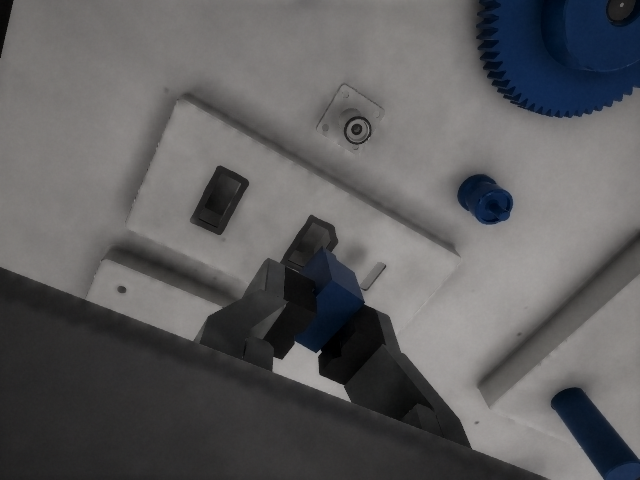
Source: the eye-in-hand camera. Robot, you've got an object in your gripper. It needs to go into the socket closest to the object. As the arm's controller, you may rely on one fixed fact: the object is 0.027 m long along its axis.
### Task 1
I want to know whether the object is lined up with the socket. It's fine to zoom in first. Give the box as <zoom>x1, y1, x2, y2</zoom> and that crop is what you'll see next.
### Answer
<zoom>220, 190, 370, 340</zoom>
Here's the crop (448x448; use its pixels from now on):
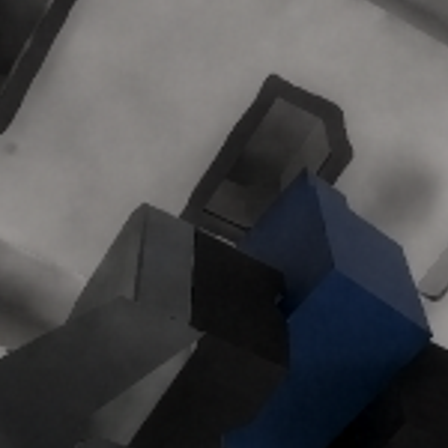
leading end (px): [283, 239]
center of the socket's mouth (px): [273, 172]
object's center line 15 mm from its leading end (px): [297, 311]
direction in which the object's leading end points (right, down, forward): [-0.10, -0.41, 0.91]
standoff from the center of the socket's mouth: 15.7 mm
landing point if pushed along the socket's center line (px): [277, 172]
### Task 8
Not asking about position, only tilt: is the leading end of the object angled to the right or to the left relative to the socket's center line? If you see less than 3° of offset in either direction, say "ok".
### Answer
ok
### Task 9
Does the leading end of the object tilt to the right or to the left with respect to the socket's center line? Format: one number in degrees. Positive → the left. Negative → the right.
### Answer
2.3
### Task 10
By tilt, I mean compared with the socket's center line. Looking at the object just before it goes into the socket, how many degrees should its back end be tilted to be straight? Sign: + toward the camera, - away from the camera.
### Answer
-3.4°
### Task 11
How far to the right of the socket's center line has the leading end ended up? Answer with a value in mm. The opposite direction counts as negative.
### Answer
0.5
